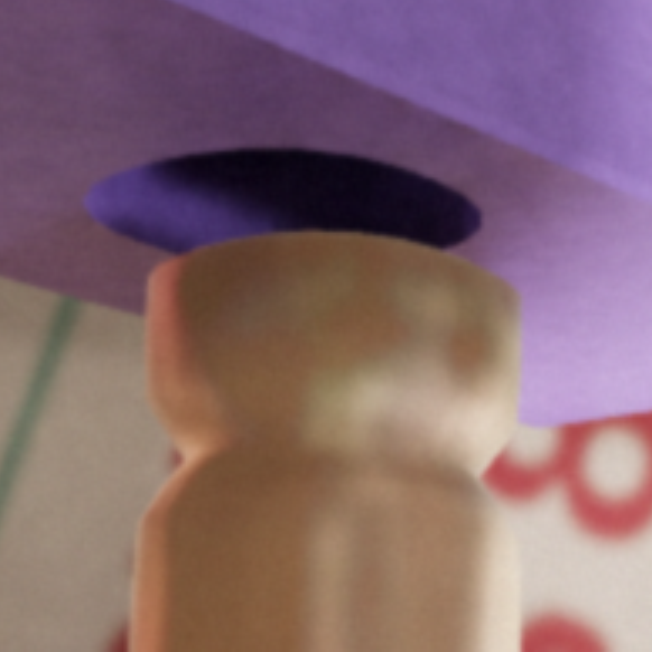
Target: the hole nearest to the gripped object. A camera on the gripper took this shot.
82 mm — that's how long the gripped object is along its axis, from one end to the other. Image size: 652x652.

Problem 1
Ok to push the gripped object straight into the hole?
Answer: Not yet. Shift the gripped object 2.1 mm left and 2.6 mm towards the camera. Then guide it straight in.
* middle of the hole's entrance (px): (284,214)
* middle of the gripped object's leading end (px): (336,281)
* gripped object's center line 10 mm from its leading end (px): (329,536)
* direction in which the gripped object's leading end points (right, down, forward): [0.04, -0.93, 0.37]
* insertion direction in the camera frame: [0.02, -0.93, 0.37]
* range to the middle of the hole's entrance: 8.5 cm
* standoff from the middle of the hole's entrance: 1.9 mm
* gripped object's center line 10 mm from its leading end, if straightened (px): (335,537)
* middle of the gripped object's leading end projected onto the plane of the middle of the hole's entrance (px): (337,234)
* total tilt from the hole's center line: 1°
